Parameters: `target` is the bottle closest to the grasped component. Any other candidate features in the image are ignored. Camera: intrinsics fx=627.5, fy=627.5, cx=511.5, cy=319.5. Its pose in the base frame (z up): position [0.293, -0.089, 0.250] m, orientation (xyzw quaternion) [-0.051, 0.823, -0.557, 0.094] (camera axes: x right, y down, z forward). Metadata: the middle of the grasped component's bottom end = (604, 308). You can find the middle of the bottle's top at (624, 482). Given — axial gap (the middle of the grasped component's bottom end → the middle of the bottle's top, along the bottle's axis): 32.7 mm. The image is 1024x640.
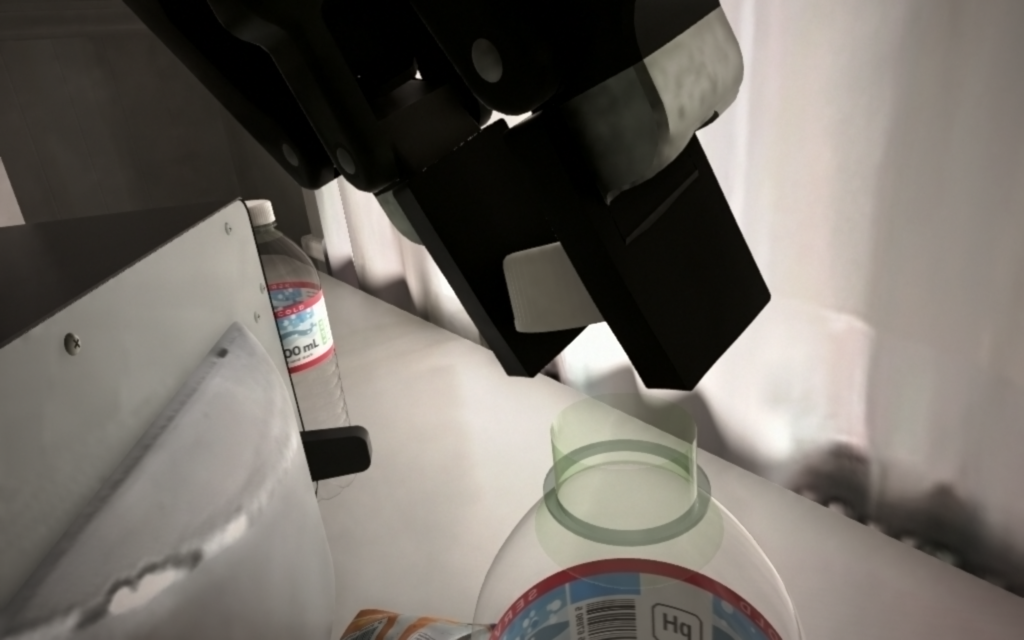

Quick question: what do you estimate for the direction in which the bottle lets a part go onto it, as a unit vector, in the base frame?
[0.00, 0.00, -1.00]
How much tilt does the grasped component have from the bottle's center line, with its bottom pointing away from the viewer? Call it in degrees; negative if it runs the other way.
-13
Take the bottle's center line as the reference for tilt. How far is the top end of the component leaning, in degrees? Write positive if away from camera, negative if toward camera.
+13°
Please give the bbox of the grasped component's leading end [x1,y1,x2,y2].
[516, 287, 698, 332]
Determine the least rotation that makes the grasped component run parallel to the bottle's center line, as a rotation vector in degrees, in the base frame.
[-13, -10, 0]
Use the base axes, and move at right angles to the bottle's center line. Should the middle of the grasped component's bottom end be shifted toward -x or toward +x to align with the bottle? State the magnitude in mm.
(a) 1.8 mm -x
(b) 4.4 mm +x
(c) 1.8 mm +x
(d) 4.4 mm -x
a
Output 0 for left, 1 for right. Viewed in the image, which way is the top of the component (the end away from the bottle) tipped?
0
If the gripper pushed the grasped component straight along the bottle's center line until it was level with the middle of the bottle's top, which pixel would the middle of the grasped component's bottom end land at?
(613, 487)
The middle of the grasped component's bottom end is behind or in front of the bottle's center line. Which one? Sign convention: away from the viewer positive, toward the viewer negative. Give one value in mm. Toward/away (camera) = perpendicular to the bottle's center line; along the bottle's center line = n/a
-1.5
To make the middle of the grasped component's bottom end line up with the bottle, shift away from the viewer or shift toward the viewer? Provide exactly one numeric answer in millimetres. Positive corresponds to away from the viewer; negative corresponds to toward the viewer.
1.5
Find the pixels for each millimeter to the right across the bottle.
5.9
